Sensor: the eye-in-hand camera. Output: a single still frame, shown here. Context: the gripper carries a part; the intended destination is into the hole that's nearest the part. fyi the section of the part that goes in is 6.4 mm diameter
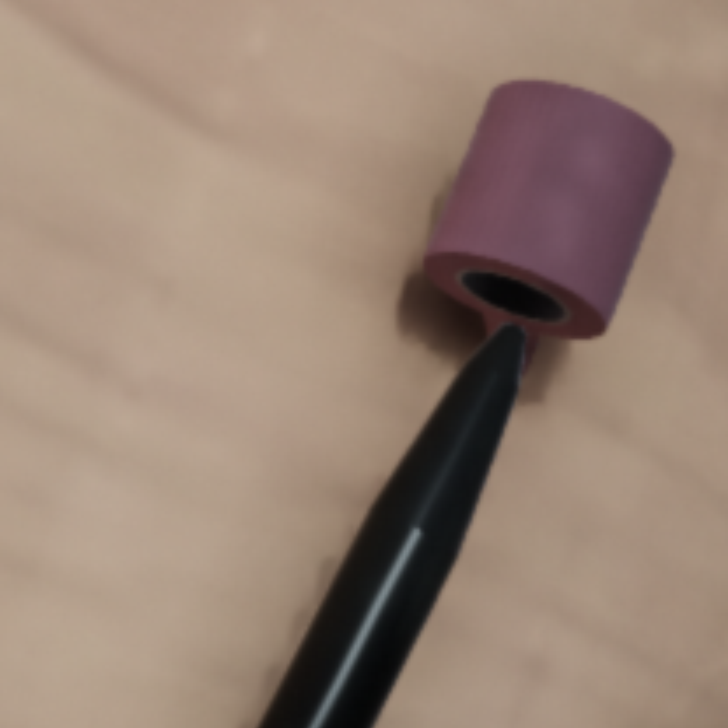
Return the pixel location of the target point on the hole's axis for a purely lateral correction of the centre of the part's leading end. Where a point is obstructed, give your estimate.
(493, 345)

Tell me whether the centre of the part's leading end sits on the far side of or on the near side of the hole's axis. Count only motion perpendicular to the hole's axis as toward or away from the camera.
near side

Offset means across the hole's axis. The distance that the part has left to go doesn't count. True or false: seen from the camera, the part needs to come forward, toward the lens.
False

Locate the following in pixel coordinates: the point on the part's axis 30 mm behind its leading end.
(358, 645)

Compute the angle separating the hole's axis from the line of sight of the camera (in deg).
73°

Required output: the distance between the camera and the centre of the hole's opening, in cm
17.7 cm

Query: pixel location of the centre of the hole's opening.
(513, 296)

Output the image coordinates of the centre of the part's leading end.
(516, 326)

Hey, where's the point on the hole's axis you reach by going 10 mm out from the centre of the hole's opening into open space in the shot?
(472, 398)

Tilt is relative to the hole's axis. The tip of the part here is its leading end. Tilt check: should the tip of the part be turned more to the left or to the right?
left

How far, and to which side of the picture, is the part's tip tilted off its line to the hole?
4° to the right

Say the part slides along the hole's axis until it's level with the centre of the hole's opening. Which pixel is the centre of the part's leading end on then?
(536, 275)
